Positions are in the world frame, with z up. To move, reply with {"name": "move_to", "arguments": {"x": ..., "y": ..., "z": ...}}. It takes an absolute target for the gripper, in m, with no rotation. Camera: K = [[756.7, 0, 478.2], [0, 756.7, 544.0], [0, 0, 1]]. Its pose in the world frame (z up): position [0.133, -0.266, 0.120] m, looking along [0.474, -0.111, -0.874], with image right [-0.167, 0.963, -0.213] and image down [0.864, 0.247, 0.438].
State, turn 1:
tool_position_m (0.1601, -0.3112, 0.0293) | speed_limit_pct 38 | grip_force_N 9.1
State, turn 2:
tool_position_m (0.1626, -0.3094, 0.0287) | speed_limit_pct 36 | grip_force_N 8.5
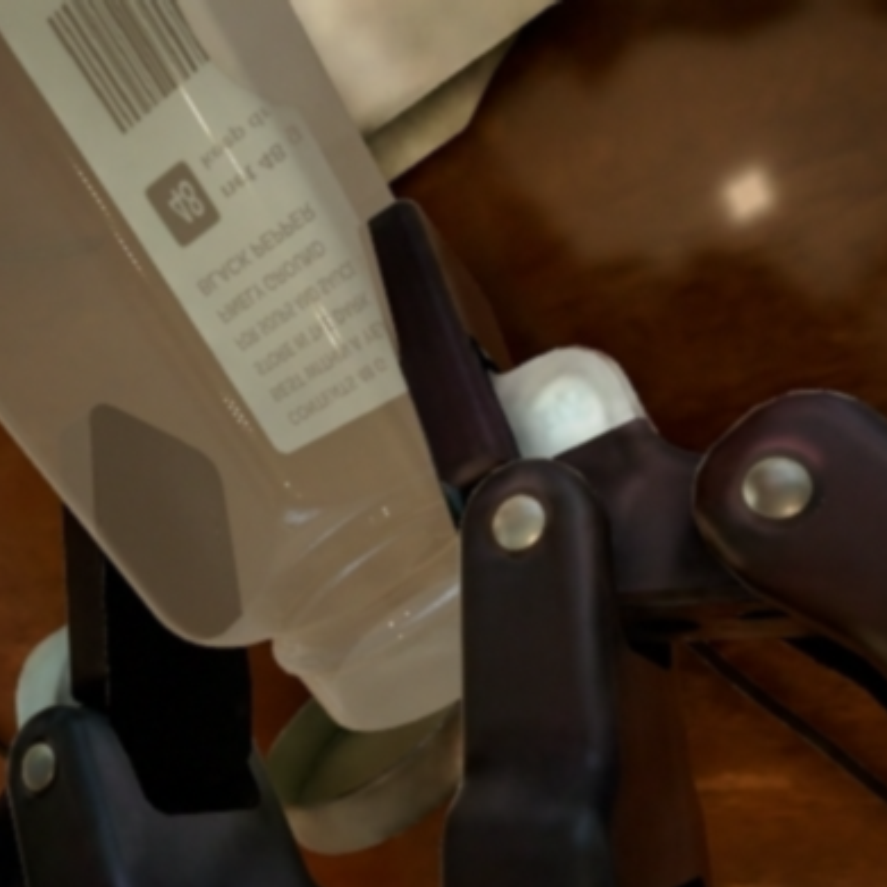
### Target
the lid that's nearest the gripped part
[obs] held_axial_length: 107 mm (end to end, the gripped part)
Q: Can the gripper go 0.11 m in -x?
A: {"name": "move_to", "arguments": {"x": 0.0526, "y": -0.3094, "z": 0.0287}}
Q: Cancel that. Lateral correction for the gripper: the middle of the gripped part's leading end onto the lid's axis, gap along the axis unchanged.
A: {"name": "move_to", "arguments": {"x": 0.1783, "y": -0.3282, "z": 0.0192}}
